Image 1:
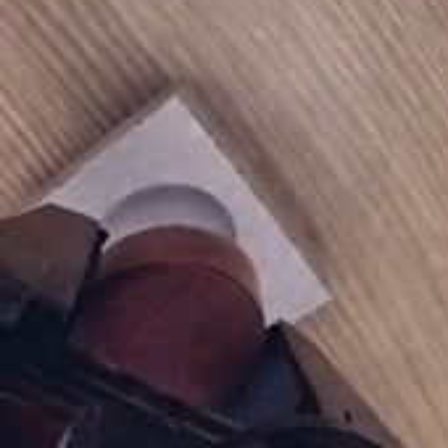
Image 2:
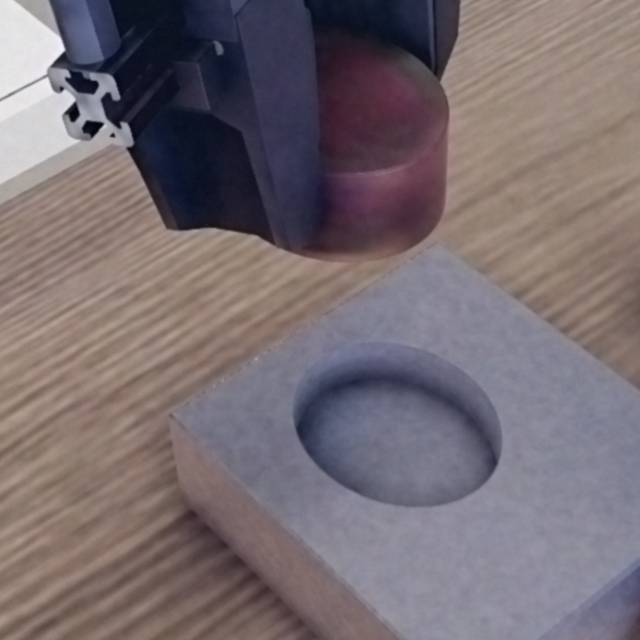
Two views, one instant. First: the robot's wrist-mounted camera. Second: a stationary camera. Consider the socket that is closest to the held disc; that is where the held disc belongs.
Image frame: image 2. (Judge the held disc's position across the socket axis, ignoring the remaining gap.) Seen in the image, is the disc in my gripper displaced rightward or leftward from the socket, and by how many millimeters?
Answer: Leftward, 11 mm

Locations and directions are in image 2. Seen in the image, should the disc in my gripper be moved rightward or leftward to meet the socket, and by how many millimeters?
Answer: Rightward, 11 mm

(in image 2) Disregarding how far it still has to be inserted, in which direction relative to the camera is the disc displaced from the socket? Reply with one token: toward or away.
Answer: away

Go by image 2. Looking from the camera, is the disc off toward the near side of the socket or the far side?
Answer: Far side
